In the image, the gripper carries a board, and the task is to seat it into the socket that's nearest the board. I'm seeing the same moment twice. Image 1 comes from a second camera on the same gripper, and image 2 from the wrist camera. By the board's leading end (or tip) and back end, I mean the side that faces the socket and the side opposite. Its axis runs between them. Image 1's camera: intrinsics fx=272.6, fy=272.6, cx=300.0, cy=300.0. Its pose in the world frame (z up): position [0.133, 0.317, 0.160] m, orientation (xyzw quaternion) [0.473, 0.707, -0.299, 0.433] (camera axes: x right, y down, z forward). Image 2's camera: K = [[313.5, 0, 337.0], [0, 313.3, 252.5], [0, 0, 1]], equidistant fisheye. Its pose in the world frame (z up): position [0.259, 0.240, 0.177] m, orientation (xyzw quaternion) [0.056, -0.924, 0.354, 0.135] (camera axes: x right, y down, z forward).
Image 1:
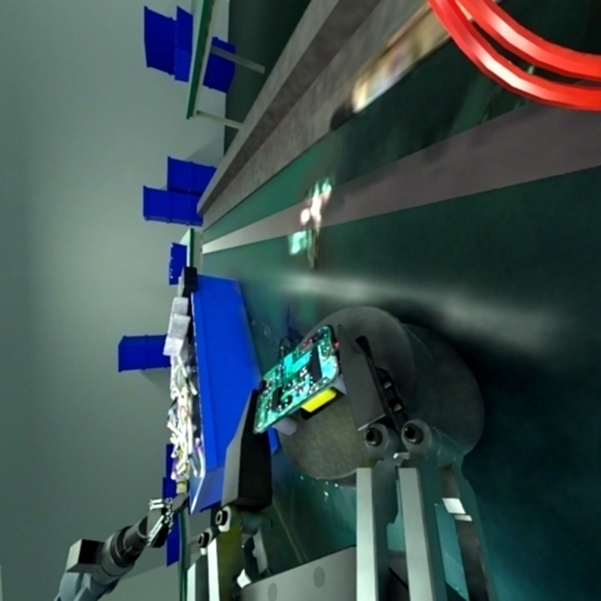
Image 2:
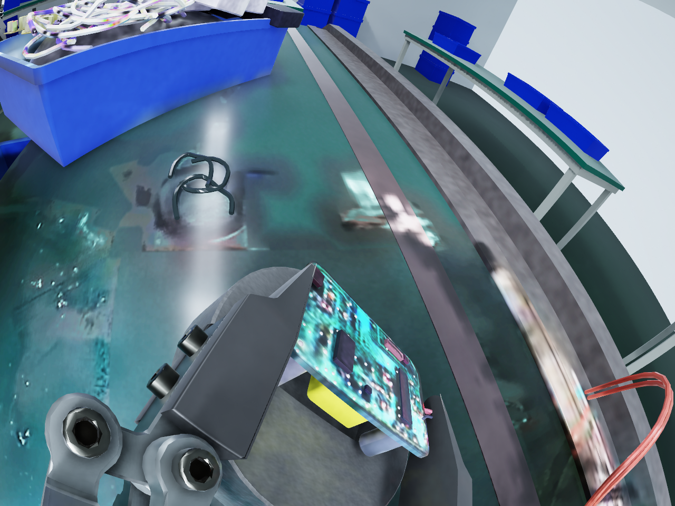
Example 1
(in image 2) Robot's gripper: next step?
Tilt the board's back end 4° toward the bottom of the picture and 5° nearer to the camera, pivoting on its leading end. Move the board 0.0123 m further from the camera. Then guide it straight in.
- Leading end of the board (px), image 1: (319, 395)
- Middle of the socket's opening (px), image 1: (332, 378)
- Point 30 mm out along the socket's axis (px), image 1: (296, 357)
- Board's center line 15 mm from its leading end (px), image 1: (300, 382)
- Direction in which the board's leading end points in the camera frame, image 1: [0.72, 0.59, 0.37]
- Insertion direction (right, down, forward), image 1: [0.71, 0.52, 0.47]
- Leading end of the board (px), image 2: (323, 391)
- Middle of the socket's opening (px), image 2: (334, 388)
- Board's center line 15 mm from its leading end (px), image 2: (360, 373)
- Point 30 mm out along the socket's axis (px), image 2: (403, 360)
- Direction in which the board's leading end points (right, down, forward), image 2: [-0.76, 0.56, 0.33]
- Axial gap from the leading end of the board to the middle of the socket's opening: 0.0050 m
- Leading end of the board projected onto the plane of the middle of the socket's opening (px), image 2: (313, 395)
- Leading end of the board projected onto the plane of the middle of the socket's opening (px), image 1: (324, 398)
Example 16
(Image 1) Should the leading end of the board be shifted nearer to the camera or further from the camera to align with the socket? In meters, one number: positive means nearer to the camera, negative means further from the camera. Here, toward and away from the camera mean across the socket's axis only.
-0.0016
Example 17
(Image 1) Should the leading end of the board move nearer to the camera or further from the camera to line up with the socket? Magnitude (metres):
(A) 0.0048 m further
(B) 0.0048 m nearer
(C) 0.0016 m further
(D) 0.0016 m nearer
C
